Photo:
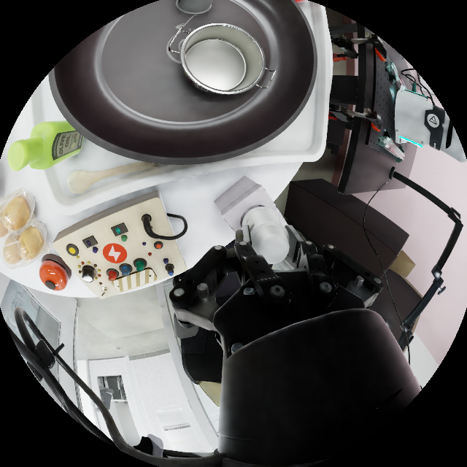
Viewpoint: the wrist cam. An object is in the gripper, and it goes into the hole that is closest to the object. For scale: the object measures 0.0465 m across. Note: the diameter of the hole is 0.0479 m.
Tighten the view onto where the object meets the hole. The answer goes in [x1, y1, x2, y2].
[220, 180, 320, 280]
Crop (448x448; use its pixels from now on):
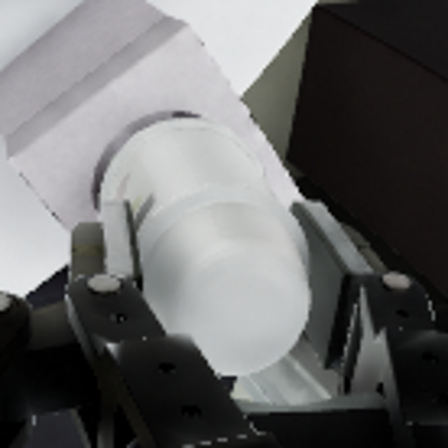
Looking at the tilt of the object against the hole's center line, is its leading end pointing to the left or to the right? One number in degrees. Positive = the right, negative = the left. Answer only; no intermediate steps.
6
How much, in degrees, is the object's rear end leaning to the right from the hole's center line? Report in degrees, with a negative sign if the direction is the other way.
-6
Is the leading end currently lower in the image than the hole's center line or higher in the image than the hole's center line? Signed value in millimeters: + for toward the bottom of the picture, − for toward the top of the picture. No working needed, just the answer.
-4.2
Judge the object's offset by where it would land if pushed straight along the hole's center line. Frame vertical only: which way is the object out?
Toward the top
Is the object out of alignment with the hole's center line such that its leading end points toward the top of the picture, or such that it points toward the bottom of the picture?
Down
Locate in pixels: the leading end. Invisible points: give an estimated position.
(184, 202)
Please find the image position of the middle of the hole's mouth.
(169, 187)
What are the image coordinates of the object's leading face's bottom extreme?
(180, 282)
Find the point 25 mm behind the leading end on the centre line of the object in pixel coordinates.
(200, 233)
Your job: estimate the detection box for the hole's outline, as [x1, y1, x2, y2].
[92, 110, 243, 260]
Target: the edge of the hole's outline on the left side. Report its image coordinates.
(92, 190)
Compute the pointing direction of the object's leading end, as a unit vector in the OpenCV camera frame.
[0.00, -0.34, 0.94]
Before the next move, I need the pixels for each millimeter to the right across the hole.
3.2
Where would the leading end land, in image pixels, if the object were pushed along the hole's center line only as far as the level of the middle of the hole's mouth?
(162, 174)
